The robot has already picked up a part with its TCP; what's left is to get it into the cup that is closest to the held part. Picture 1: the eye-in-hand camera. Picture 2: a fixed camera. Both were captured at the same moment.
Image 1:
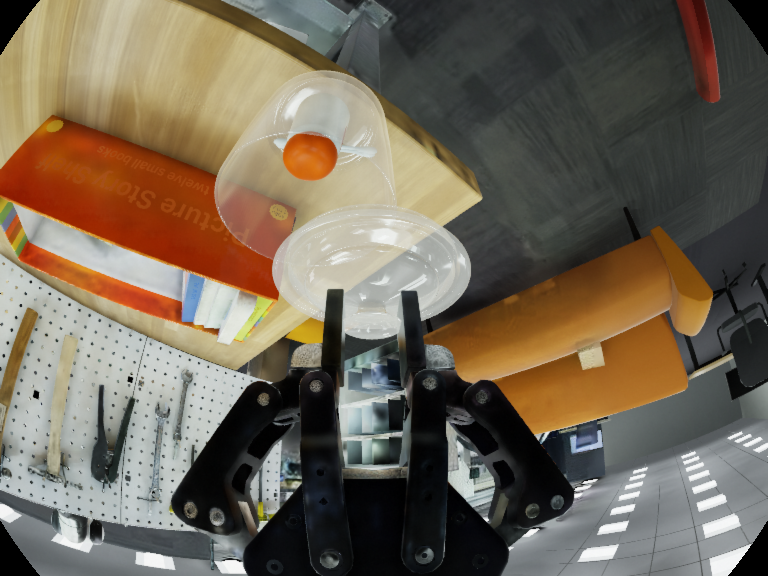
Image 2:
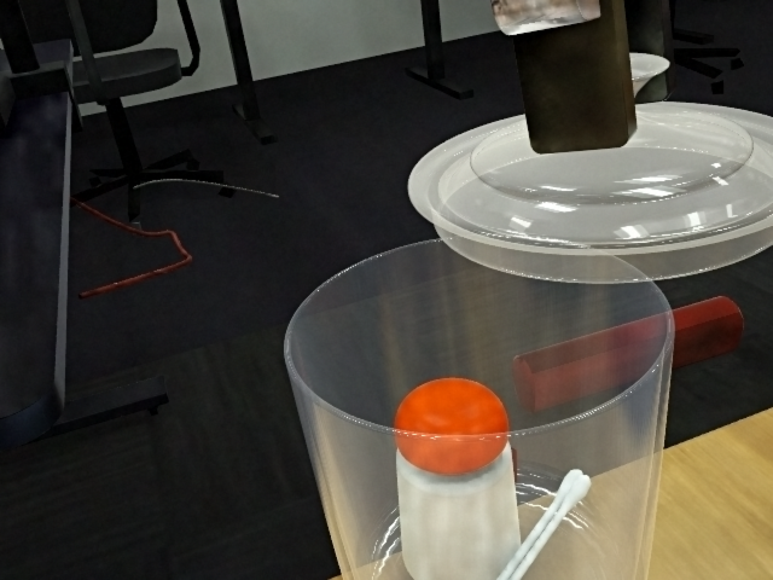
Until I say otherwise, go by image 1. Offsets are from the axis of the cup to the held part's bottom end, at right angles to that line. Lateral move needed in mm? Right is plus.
-35.7 mm
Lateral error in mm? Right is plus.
35.7 mm
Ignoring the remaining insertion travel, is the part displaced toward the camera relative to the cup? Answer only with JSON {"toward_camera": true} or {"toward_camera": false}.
{"toward_camera": false}
